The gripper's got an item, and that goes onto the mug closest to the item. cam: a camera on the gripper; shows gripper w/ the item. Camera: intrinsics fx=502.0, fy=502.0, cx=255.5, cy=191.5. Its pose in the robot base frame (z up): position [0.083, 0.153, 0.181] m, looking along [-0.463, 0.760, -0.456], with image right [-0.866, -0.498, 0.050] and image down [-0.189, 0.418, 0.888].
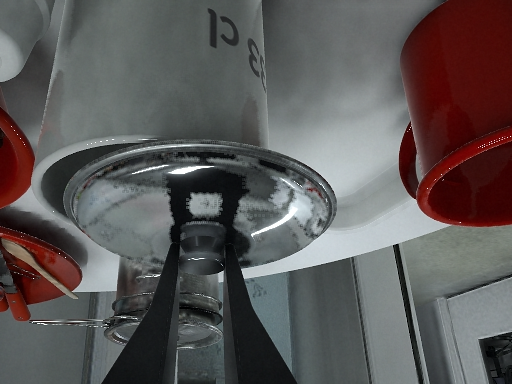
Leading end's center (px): (203, 213)
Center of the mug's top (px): (157, 202)
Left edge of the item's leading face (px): (66, 207)
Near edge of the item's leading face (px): (212, 137)
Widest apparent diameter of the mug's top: 239 px
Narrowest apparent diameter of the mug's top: 105 px
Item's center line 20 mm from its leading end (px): (201, 266)
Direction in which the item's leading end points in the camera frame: [-0.02, -0.88, 0.48]
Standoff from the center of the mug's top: 2 mm
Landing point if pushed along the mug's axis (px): (203, 208)

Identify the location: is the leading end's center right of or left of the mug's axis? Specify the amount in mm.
Right, 16 mm

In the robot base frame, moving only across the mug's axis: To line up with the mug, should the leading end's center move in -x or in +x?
+x

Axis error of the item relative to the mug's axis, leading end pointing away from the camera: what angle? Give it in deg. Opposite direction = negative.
1

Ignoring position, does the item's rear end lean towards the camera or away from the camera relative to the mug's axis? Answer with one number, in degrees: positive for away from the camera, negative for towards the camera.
-1

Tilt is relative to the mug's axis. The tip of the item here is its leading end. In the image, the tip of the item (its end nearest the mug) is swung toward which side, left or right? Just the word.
right

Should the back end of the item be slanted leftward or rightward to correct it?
It should be slanted rightward.

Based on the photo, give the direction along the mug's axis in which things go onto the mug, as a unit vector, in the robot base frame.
[0.00, 0.00, -1.00]

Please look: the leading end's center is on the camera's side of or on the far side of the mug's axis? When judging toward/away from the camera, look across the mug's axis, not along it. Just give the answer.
Far side

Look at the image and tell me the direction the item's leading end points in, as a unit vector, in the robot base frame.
[-0.04, 0.01, -1.00]

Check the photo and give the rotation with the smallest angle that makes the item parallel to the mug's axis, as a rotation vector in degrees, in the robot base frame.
[0, -2, 0]

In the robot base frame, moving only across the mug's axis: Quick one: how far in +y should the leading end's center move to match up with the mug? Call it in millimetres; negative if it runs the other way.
3
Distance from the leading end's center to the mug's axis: 17 mm
